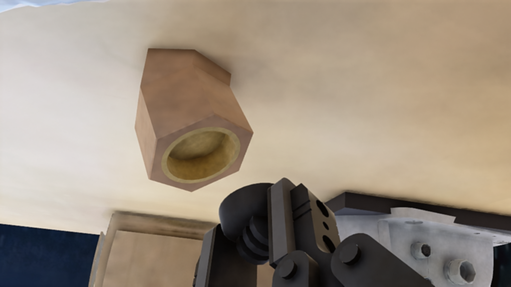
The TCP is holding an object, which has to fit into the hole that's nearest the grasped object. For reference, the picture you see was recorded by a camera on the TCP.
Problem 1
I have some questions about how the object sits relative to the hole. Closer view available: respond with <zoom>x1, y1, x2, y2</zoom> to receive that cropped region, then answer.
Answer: <zoom>110, 20, 360, 270</zoom>
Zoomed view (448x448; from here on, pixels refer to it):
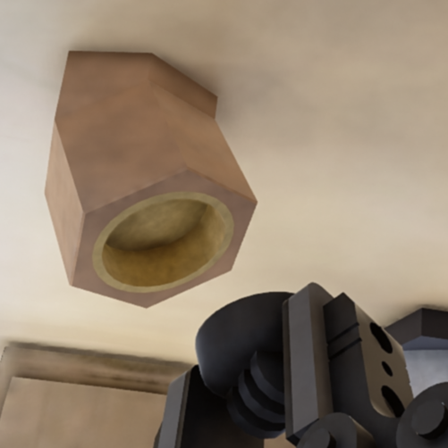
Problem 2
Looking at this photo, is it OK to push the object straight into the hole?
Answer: No. Tilt the object's tail end 7° right, pivoting on its leading end. Shift the object 11.7 mm left and 6.3 mm to the far side. Then push it straight in.
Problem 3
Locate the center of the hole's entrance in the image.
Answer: (165, 244)
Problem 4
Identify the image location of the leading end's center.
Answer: (257, 329)
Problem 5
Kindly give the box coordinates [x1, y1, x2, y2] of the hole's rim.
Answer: [101, 198, 224, 286]
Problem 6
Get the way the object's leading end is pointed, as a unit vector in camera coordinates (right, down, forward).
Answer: [-0.24, -0.73, 0.64]
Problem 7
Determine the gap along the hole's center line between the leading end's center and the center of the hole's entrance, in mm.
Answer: 35.7 mm
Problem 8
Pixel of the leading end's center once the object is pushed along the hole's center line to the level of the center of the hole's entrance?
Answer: (203, 210)
